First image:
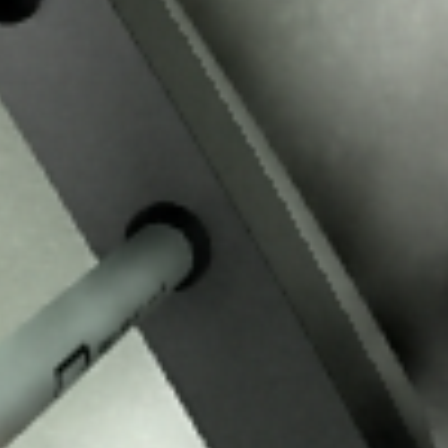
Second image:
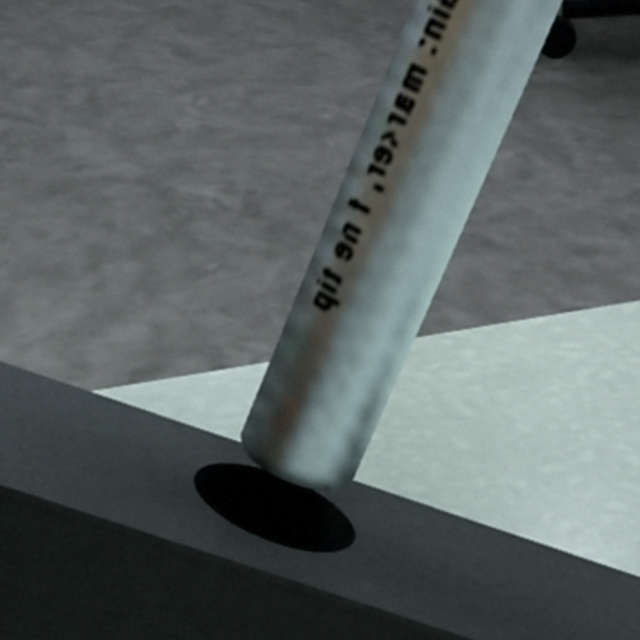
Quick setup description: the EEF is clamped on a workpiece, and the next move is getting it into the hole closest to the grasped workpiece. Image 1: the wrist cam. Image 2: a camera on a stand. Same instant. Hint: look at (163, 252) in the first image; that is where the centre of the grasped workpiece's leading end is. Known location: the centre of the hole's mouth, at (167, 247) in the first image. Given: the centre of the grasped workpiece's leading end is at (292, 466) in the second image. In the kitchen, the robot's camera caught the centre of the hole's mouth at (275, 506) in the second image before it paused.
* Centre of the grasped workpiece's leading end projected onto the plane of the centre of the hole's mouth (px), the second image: (275, 509)
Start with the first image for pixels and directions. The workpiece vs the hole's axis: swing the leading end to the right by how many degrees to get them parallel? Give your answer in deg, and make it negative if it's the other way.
-2.6
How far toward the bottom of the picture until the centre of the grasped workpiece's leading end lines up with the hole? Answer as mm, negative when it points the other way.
0
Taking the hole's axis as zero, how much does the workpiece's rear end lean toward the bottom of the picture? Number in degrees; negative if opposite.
+1.1
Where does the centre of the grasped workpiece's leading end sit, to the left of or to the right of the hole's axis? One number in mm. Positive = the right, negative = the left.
+1
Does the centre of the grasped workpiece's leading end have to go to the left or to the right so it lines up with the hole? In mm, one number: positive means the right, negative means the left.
-1
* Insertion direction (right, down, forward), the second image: [-0.33, 0.83, 0.46]
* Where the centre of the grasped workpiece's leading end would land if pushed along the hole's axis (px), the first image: (170, 245)
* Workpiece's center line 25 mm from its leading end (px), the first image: (111, 299)
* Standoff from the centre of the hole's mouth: 4 mm
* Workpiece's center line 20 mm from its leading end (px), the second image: (380, 256)
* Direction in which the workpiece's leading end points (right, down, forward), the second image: [-0.34, 0.84, 0.42]
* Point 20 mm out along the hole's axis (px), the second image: (358, 305)
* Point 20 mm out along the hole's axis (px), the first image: (133, 281)
